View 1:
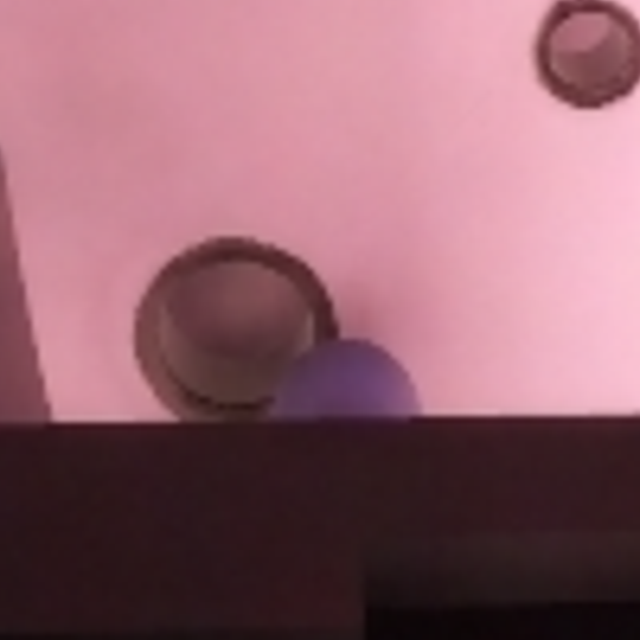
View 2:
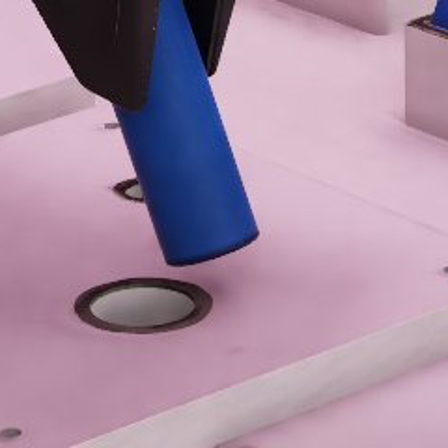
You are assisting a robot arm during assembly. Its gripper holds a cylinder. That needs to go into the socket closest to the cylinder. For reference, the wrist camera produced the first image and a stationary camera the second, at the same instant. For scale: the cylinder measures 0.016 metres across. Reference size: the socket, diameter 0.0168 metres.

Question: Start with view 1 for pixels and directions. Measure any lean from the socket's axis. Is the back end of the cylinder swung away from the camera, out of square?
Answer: No
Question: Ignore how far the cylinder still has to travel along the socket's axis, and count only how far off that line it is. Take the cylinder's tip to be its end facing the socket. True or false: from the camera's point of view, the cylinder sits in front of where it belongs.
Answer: False
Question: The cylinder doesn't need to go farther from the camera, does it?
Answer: No, it doesn't.
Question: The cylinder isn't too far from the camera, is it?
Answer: Yes, it is.
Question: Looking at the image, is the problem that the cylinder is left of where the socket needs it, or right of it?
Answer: It's right of it.
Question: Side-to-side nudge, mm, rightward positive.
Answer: -12 mm
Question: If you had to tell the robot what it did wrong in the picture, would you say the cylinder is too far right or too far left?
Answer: I'd say it's too far right.
